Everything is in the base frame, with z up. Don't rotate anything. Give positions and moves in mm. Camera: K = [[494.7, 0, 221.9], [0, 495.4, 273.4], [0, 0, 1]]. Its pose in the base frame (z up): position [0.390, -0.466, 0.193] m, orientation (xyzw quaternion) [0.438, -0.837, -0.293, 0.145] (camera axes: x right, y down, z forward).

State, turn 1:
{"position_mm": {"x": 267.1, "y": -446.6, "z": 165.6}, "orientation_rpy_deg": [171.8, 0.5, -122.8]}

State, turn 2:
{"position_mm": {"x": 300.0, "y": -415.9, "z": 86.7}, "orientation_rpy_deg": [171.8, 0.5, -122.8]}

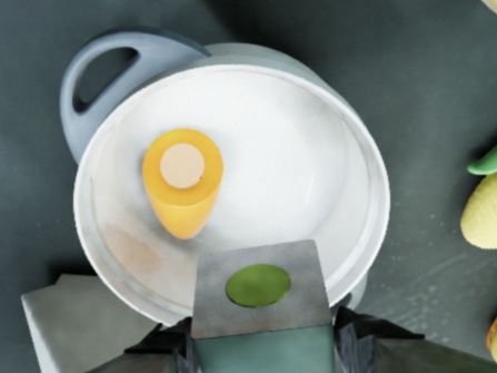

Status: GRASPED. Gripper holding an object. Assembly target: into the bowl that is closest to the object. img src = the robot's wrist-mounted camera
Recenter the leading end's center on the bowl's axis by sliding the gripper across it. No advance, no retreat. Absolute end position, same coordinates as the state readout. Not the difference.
{"x": 303.8, "y": -407.2, "z": 86.7}
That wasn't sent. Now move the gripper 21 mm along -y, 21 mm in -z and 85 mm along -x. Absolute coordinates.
{"x": 215.0, "y": -436.9, "z": 65.7}
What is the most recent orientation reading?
[171.8, 0.5, -122.8]
